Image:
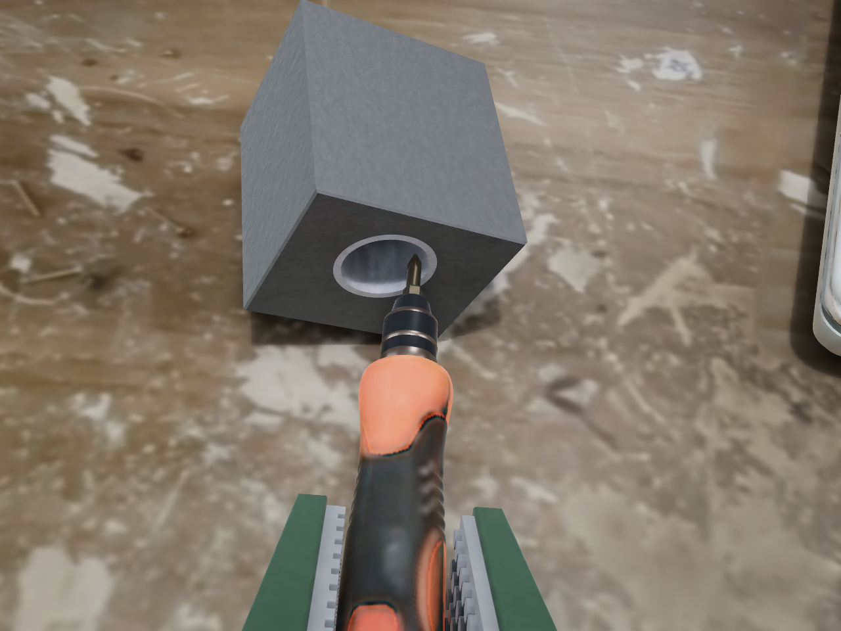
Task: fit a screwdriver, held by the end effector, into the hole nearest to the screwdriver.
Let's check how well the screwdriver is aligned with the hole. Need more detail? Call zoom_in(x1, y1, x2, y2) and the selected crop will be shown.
zoom_in(270, 100, 670, 500)
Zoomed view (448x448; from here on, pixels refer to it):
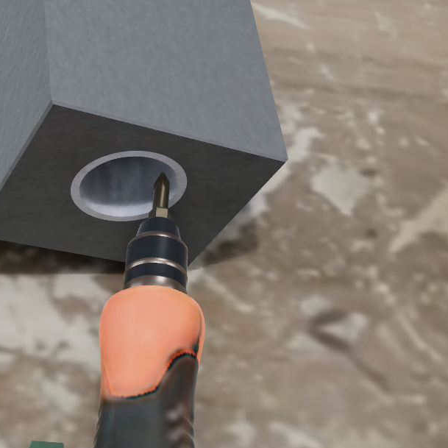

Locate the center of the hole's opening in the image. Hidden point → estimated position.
(129, 187)

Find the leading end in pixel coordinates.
(162, 173)

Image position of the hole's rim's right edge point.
(178, 180)

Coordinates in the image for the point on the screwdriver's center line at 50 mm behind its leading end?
(146, 409)

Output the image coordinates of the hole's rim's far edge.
(133, 215)

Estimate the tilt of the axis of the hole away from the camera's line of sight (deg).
54°

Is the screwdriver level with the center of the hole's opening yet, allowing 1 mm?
yes

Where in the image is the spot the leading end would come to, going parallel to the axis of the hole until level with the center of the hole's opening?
(162, 172)

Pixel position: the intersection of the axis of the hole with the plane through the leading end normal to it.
(129, 189)

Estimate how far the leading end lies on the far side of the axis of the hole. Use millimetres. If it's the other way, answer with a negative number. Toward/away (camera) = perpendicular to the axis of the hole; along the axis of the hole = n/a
-3.5

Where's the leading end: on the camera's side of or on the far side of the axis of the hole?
camera's side

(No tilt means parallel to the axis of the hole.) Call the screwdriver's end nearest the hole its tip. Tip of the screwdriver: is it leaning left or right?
Right.

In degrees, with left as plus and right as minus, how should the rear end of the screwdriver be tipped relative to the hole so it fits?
-10°

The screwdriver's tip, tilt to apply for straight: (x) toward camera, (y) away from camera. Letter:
x

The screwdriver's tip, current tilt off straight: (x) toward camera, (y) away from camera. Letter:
y
